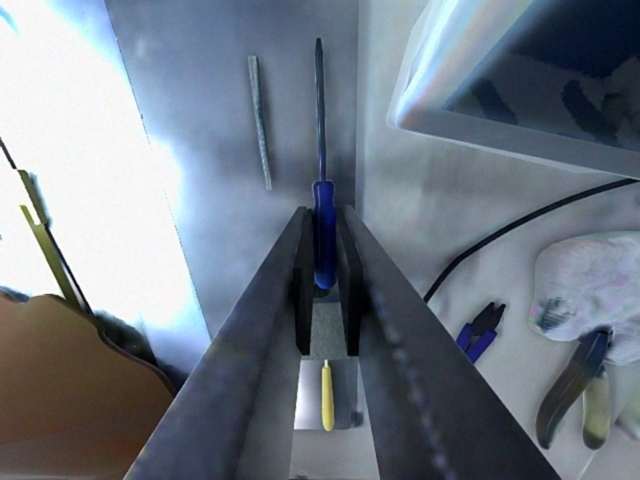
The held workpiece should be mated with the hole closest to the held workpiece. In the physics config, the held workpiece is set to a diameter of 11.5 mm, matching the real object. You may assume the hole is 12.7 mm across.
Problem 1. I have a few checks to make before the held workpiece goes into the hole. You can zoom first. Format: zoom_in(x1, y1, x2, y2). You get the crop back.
zoom_in(270, 200, 400, 330)
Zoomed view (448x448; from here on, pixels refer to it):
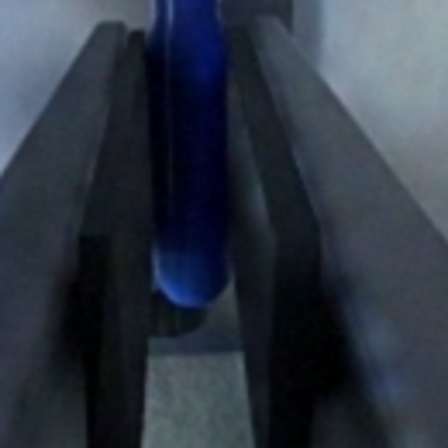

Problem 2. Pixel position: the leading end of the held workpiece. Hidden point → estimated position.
(195, 291)

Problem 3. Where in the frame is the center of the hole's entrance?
(166, 312)

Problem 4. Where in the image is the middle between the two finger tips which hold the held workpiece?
(189, 124)

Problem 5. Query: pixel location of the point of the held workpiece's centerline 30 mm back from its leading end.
(189, 93)

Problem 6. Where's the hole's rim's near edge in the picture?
(166, 338)

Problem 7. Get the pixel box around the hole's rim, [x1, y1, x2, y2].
[123, 289, 209, 337]

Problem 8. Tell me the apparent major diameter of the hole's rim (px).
86 px

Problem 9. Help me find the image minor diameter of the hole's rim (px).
48 px

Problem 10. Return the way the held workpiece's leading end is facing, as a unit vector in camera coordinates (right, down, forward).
[0.04, 0.94, 0.35]

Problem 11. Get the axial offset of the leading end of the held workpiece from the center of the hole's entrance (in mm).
3.5 mm

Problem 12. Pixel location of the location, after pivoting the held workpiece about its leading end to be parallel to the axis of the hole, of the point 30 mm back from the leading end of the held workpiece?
(189, 92)

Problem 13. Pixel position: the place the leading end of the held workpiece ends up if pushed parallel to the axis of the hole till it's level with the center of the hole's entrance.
(196, 311)

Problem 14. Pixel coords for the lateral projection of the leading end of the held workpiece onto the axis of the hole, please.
(165, 291)
